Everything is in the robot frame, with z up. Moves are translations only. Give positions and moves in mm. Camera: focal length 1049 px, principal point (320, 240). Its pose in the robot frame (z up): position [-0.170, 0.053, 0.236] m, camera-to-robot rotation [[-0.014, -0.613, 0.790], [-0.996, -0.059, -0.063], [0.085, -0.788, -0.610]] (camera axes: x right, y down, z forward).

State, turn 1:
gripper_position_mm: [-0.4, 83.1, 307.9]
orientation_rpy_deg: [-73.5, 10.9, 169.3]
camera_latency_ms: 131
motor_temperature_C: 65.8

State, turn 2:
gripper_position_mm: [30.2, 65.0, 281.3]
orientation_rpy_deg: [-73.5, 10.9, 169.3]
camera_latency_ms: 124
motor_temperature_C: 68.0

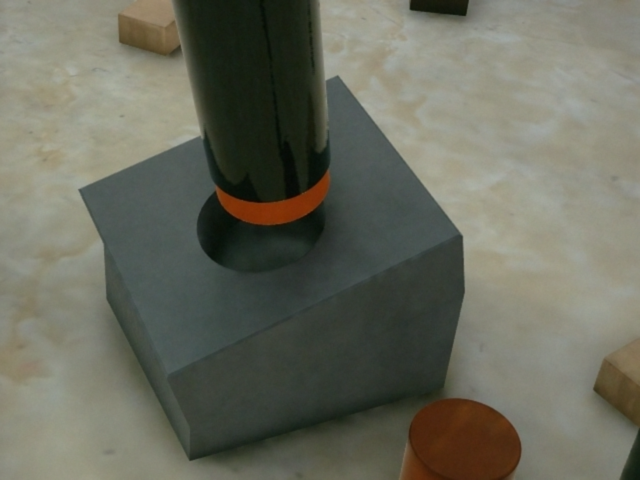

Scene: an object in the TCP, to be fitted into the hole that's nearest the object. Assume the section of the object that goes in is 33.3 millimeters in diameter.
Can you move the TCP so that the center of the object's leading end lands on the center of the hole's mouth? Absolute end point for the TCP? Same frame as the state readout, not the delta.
[31.9, 67.9, 268.3]
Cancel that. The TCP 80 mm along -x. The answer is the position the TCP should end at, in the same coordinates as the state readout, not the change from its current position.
[-49.8, 65.0, 281.3]
